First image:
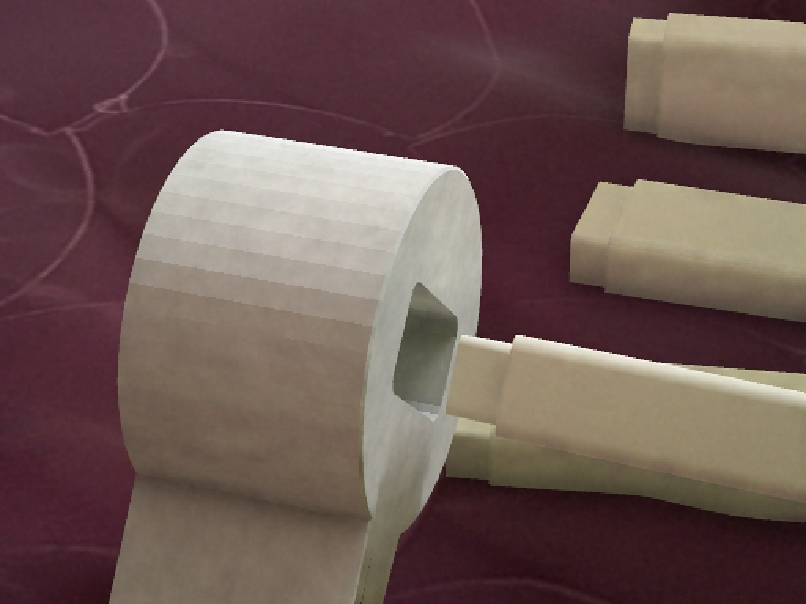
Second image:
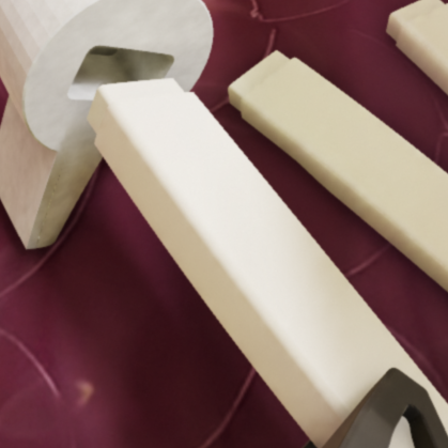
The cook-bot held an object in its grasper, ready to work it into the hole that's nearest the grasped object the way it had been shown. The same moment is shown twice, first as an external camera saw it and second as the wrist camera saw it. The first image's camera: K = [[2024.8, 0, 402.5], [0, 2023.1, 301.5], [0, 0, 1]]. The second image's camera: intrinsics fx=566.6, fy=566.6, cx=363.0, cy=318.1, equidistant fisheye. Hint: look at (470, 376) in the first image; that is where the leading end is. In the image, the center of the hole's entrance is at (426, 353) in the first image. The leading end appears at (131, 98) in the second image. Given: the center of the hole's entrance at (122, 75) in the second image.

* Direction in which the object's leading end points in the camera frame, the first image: [-0.95, -0.19, 0.26]
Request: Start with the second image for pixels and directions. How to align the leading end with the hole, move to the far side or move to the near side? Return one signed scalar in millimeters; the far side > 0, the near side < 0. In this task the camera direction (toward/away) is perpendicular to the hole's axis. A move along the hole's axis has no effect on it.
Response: -1.8
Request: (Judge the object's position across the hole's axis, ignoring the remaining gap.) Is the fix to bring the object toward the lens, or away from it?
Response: Toward the lens, 1.8 mm.
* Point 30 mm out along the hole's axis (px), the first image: (566, 379)
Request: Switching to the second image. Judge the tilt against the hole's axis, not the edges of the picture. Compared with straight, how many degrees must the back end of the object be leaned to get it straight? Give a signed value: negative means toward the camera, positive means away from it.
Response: -1.9°
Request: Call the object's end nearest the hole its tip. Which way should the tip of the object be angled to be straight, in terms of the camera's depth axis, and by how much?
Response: Away from the camera, 1.9°
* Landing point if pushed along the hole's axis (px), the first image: (423, 367)
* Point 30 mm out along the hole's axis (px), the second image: (160, 127)
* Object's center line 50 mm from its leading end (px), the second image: (204, 195)
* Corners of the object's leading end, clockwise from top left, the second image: (98, 85), (175, 77), (160, 110), (85, 121)
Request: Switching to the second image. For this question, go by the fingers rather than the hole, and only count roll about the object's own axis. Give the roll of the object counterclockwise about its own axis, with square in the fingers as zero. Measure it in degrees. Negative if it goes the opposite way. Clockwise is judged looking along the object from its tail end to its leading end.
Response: 9.1
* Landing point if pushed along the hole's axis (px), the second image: (119, 82)
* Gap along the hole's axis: 10.2 mm
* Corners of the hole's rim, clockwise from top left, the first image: (415, 277), (460, 320), (437, 423), (389, 390)
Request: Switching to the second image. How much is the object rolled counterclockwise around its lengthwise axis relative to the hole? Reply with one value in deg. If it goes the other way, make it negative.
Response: 9.1
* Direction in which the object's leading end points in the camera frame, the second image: [-0.63, -0.77, 0.10]
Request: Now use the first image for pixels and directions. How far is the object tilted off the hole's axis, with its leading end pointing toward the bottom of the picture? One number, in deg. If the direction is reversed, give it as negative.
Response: -1.1
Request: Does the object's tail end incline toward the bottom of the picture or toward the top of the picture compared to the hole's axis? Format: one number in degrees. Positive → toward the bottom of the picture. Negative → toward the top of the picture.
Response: 1.1
